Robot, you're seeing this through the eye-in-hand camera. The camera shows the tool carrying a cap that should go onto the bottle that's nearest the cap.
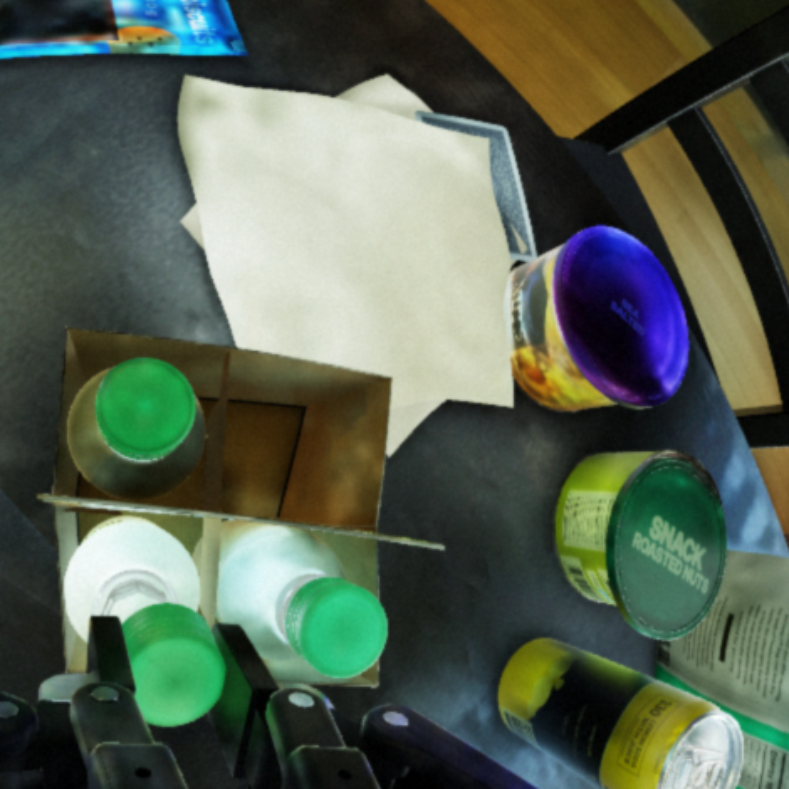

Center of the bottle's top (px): (138, 626)
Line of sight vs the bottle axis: 10.8°
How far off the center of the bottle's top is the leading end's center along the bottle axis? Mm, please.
Can't tell exactly when looking along the axis: roughly 0 to 18 mm. A side view would help.
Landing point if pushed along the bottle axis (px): (160, 641)
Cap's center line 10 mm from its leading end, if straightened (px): (164, 655)
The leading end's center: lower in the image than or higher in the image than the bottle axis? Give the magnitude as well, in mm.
3.8 mm lower
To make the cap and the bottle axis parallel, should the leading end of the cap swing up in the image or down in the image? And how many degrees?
15.0° down
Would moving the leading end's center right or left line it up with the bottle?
Left
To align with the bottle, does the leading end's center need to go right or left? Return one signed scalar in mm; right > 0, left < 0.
-5.6
